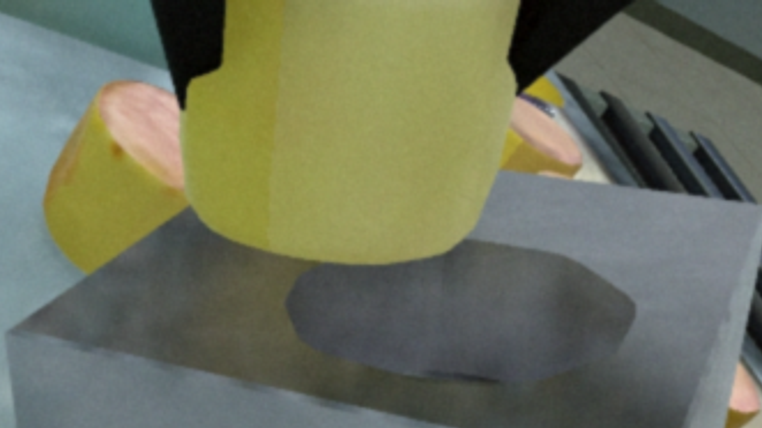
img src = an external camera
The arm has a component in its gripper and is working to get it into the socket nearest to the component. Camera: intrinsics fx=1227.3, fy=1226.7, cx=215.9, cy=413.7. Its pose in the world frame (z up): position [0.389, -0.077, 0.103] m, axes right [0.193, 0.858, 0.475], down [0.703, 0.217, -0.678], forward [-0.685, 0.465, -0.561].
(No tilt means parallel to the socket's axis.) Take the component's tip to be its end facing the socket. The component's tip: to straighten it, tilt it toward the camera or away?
Away, by 5°.
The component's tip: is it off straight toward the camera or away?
Toward, by 5°.
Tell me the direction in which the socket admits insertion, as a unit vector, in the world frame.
[0.26, 0.45, -0.85]
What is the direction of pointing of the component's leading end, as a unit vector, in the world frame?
[0.31, 0.34, -0.89]
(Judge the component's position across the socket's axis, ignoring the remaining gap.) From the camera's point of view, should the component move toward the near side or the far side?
Toward the near side.
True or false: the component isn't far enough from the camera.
False
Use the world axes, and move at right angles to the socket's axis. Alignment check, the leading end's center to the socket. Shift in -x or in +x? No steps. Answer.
+x
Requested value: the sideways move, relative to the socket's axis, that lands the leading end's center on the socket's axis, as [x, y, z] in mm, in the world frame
[16.2, 7.5, 8.9]
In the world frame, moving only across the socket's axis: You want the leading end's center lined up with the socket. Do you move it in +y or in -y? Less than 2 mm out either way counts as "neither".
+y
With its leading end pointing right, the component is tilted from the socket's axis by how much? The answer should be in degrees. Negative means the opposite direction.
-5
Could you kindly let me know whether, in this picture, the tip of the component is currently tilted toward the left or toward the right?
The tip is tilted toward the left.
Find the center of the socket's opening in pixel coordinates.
(456, 303)
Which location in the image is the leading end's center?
(328, 226)
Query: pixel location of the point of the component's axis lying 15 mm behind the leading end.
(342, 105)
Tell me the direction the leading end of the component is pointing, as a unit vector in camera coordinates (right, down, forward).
[-0.07, 0.89, 0.44]
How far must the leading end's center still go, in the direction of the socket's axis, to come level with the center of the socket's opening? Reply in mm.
4.2 mm
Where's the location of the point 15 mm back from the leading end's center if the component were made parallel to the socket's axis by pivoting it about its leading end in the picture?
(330, 107)
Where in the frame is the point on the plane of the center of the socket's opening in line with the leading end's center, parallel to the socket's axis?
(327, 257)
